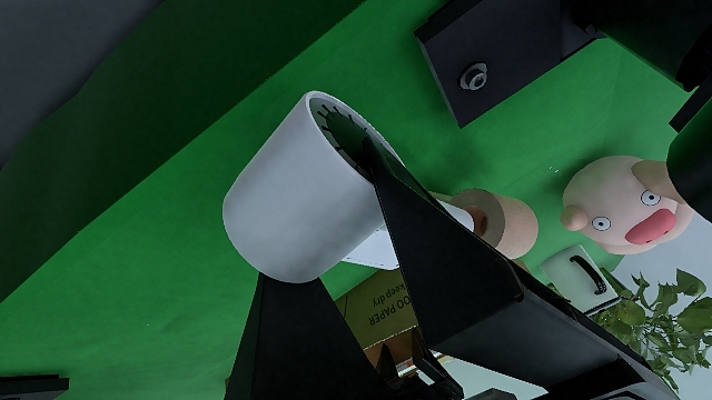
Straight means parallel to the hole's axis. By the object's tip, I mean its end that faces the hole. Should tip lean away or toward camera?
toward
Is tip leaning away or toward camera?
away
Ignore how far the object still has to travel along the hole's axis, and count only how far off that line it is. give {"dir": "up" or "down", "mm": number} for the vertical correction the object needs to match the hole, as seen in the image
{"dir": "up", "mm": 4}
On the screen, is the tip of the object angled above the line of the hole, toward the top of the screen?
No
